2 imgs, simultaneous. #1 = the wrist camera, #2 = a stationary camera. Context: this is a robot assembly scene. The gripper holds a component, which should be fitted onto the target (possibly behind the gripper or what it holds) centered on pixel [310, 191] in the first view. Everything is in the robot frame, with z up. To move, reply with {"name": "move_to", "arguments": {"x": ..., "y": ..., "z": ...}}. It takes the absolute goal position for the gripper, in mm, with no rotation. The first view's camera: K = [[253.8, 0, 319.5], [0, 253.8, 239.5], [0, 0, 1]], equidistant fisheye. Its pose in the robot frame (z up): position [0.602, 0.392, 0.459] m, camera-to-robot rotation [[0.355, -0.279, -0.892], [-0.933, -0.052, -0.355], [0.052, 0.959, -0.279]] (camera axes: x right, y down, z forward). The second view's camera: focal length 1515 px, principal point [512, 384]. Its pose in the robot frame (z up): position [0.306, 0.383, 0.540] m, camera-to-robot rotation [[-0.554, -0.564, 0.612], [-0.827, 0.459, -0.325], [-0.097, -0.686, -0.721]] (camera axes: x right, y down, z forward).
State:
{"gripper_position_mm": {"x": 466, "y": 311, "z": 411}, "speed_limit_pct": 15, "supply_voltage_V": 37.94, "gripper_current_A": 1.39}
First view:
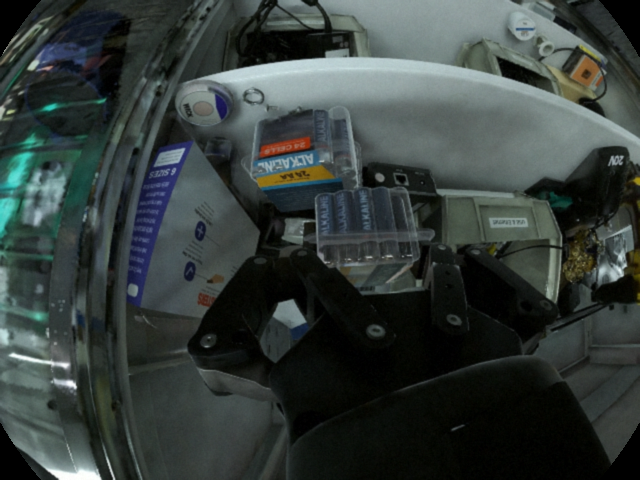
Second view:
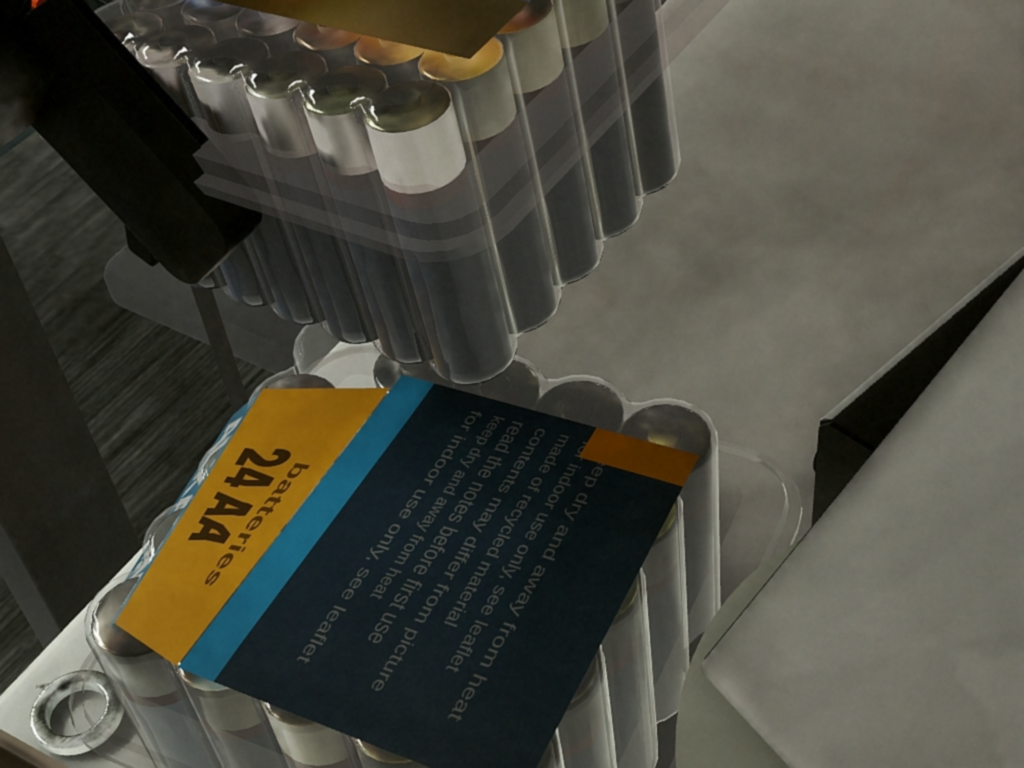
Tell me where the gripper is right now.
{"x": 466, "y": 311, "z": 411}
